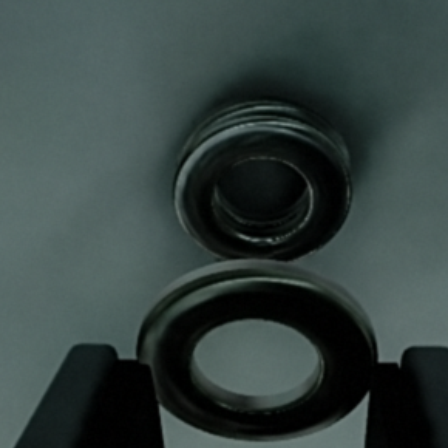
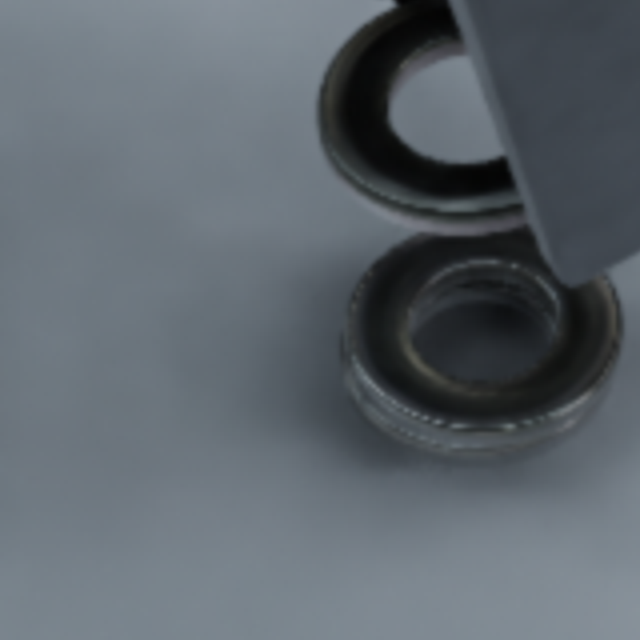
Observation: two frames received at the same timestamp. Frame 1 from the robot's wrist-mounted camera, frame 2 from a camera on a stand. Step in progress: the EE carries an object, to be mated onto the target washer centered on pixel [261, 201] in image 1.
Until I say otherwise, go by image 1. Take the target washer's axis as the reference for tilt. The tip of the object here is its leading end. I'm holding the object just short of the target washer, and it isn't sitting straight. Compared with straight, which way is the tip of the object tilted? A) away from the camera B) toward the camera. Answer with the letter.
A

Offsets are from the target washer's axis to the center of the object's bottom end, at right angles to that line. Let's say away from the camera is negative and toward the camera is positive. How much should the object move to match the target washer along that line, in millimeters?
-0.7 mm
